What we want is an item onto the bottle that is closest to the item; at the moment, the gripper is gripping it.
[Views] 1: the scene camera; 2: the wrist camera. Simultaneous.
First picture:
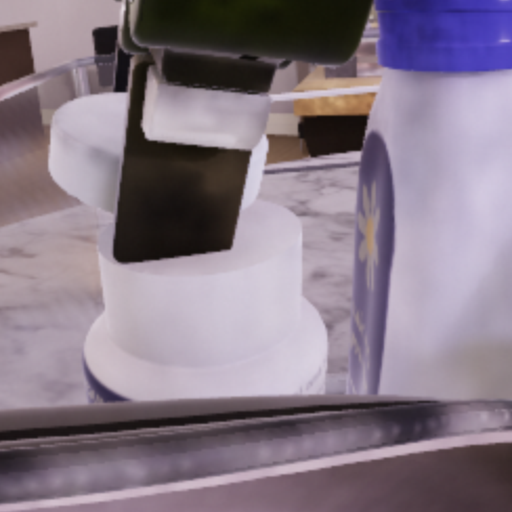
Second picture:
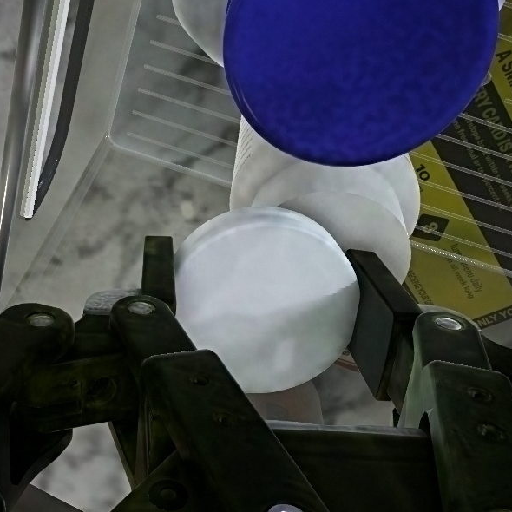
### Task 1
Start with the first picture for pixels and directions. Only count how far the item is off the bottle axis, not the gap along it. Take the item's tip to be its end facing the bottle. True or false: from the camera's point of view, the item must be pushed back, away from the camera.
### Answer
False

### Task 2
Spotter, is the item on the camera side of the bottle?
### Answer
No

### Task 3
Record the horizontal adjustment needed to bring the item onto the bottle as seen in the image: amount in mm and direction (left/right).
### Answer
8.2 mm right

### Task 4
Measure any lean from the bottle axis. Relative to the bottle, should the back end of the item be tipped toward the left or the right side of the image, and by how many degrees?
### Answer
Toward the left side, 13 degrees

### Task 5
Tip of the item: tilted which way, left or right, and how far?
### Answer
13° to the left

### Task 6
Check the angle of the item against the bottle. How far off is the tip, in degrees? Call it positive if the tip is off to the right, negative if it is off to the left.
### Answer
-13°

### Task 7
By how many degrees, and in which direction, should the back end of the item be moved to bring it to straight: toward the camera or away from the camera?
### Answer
8°, away from the camera

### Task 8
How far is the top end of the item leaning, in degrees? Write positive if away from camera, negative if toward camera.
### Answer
-8°
